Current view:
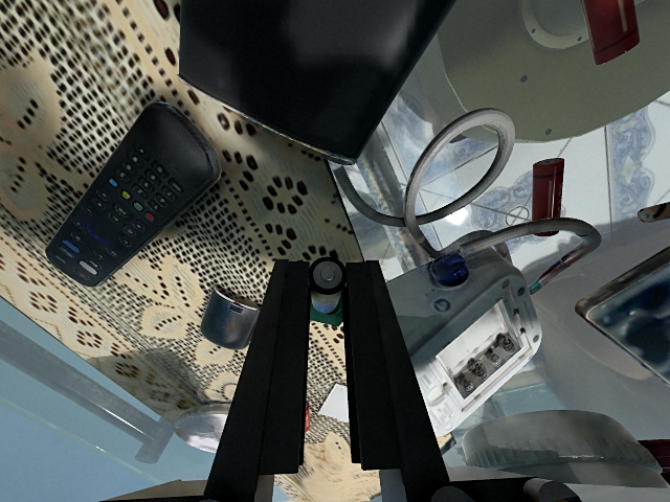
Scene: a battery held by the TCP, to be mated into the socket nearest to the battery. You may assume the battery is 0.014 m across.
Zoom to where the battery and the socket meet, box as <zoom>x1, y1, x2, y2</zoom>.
<zoom>260, 240, 370, 350</zoom>
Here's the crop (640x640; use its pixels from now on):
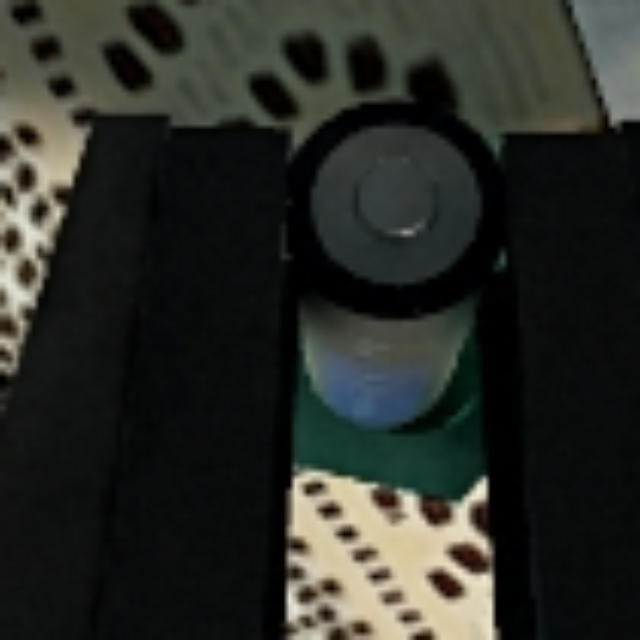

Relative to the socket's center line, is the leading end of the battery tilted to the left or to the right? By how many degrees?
0°

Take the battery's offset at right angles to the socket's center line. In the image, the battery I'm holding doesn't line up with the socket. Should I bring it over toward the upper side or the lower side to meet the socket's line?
upper

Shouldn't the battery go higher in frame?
Yes

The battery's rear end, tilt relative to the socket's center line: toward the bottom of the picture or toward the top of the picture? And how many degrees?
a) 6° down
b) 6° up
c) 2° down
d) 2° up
b

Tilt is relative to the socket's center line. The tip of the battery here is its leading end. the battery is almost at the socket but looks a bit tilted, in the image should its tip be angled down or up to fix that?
its tip should be angled up.

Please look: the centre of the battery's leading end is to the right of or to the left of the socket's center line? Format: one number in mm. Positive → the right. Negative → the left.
-2.8

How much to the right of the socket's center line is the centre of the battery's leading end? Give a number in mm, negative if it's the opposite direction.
-2.8

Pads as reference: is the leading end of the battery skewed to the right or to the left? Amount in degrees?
0°

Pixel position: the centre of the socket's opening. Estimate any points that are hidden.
x=409, y=335

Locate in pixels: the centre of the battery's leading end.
x=379, y=354

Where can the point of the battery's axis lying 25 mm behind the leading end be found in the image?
x=386, y=293

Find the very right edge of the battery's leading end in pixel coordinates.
x=453, y=354

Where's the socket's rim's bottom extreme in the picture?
x=408, y=434

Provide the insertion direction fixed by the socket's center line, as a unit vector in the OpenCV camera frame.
[-0.06, 0.30, 0.95]

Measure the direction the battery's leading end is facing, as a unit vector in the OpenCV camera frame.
[-0.06, 0.40, 0.91]

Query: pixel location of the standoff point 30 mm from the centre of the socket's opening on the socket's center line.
x=426, y=296

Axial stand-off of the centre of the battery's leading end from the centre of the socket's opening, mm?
Hard to tell from nearly end-on: probably 0 to 9 mm. A side view would help.

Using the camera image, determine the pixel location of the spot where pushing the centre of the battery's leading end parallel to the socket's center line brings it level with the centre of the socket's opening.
x=379, y=355
